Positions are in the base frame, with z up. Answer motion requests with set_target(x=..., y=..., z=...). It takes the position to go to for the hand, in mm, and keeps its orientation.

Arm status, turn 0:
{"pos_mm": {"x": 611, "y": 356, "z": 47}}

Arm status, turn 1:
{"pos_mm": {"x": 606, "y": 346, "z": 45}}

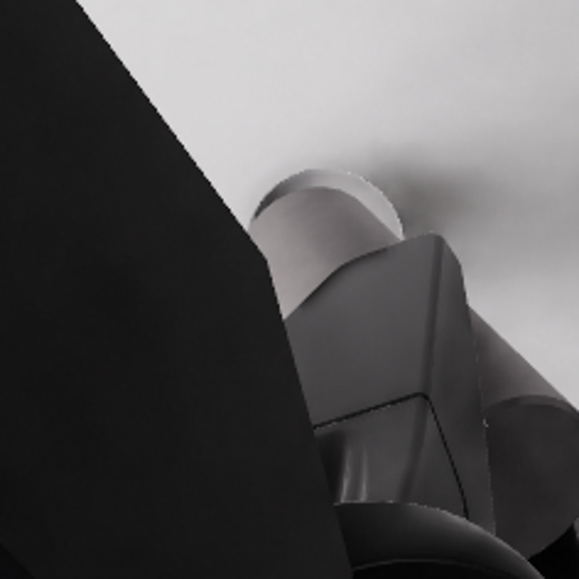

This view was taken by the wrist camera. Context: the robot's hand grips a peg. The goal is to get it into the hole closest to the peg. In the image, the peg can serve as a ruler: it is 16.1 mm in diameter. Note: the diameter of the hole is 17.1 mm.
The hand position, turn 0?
{"x": 611, "y": 356, "z": 47}
